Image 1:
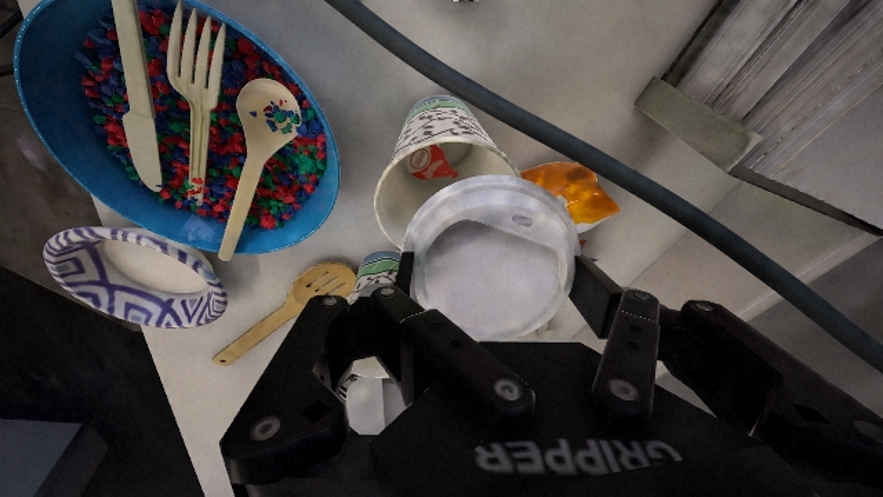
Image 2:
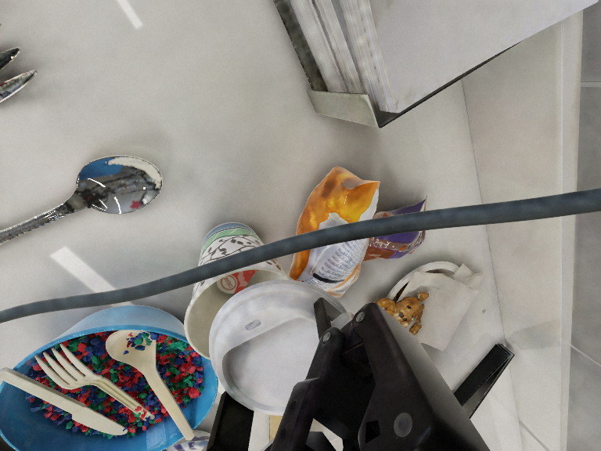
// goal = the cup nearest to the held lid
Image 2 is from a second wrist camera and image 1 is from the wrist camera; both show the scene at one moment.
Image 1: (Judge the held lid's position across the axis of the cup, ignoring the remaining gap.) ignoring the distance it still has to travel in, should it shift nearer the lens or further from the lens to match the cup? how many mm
nearer the lens, 8.9 mm
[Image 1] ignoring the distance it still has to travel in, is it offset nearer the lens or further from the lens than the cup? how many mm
further from the lens, 8.9 mm
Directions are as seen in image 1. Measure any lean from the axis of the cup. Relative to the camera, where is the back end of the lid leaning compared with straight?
Toward the camera
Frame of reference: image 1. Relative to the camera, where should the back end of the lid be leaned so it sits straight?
Away from the camera
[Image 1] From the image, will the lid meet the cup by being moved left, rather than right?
Yes
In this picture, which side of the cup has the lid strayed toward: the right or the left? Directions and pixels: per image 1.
It has strayed toward the right.
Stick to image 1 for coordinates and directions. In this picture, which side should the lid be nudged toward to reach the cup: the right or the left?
It should be nudged toward the left.
